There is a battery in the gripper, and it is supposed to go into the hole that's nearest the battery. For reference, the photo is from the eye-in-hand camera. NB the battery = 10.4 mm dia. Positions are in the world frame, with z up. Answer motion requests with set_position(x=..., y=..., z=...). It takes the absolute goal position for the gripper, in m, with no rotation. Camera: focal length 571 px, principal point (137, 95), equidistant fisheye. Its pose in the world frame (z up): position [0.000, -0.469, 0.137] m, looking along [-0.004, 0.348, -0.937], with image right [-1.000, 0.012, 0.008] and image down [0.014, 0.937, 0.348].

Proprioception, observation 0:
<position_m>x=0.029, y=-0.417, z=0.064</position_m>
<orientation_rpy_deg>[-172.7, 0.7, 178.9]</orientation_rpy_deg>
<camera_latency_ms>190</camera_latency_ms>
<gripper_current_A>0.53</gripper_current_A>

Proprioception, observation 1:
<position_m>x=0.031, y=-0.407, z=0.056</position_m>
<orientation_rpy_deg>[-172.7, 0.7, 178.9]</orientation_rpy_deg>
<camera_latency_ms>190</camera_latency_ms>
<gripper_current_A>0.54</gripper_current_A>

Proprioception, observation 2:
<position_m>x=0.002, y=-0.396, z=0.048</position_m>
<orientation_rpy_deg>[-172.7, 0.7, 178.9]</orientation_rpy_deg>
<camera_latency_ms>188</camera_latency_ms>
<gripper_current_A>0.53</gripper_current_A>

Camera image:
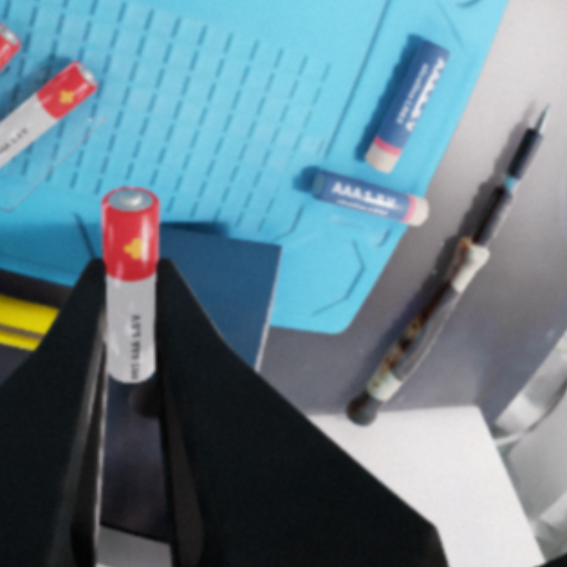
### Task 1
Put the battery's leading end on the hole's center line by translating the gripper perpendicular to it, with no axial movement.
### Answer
set_position(x=-0.003, y=-0.396, z=0.052)
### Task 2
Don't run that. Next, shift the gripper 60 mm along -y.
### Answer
set_position(x=0.002, y=-0.456, z=0.048)
